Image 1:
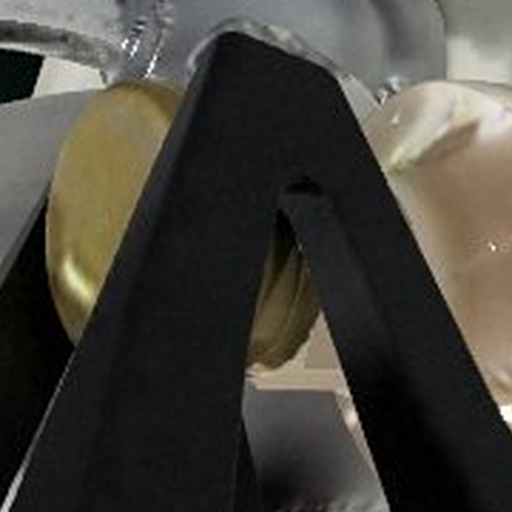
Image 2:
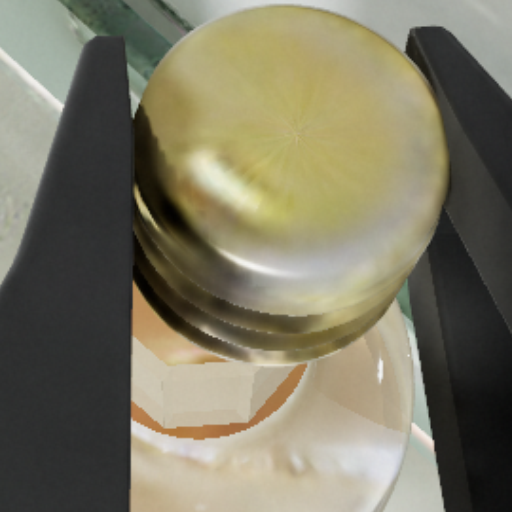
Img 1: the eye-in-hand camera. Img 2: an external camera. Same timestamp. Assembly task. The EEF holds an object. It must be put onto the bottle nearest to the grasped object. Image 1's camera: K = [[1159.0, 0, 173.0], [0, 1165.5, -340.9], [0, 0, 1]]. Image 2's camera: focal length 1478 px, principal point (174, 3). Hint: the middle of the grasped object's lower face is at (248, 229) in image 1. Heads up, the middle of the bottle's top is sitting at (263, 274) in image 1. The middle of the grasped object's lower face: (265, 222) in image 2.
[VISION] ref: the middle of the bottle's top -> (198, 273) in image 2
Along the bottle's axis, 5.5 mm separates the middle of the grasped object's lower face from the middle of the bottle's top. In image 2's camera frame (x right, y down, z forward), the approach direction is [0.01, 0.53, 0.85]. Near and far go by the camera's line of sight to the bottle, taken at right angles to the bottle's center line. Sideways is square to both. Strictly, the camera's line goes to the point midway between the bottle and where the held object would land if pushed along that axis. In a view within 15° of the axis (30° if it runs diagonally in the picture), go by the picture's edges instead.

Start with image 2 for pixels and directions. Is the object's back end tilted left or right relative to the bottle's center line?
right
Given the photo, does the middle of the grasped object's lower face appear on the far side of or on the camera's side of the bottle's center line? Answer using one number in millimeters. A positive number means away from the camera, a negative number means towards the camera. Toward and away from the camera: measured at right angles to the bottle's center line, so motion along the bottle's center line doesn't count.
3.1
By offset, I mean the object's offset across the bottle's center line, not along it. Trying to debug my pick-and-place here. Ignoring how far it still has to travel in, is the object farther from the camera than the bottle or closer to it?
Farther
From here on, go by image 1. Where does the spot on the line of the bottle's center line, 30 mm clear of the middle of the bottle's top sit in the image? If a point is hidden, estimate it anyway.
(10, 258)
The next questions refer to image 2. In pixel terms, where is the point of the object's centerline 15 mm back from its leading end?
(287, 150)
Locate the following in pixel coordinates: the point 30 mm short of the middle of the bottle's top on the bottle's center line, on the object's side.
(201, 120)
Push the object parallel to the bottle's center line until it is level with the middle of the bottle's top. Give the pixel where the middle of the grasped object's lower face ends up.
(262, 246)
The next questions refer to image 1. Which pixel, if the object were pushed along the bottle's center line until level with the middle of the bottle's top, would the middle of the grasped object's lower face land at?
(291, 233)
